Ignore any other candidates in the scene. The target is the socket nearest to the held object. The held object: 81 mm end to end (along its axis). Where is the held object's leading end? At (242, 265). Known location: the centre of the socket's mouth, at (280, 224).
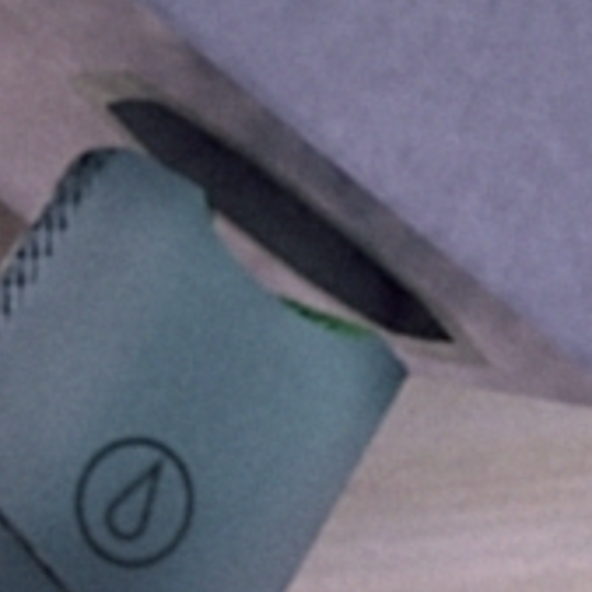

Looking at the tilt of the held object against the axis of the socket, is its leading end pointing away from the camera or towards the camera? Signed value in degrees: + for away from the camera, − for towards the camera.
5
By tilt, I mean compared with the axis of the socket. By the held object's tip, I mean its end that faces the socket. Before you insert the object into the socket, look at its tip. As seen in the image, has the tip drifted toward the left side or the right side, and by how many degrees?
The left side, 2 degrees
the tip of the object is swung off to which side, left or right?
left
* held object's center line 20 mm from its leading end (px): (72, 545)
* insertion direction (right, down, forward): [0.55, -0.83, 0.09]
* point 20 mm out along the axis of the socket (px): (103, 495)
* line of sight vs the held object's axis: 72°
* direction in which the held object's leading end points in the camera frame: [0.52, -0.84, 0.18]
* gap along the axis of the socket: 0.0038 m
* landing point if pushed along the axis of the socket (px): (276, 213)
